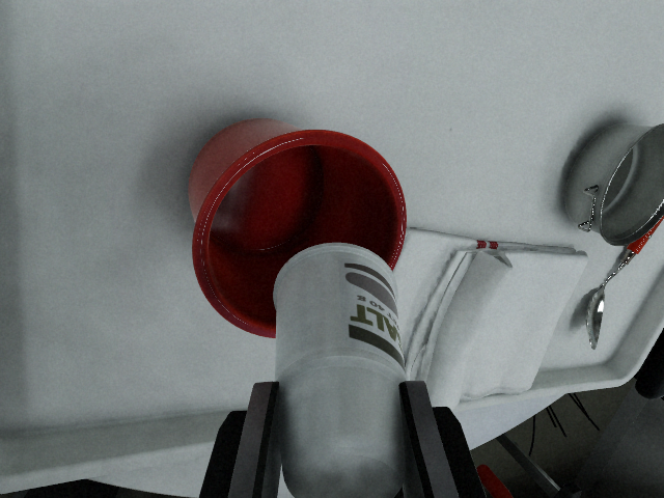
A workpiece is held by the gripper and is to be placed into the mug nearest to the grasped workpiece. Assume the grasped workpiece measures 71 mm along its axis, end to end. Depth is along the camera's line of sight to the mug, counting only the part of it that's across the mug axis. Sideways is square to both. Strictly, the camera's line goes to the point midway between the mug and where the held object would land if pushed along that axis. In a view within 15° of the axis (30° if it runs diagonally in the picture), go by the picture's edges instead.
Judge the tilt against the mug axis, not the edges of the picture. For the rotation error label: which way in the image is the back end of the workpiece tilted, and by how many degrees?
Left, 22°

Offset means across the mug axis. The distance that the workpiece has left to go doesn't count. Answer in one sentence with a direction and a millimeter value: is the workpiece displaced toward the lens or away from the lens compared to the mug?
It is displaced 8.5 mm away from the lens.
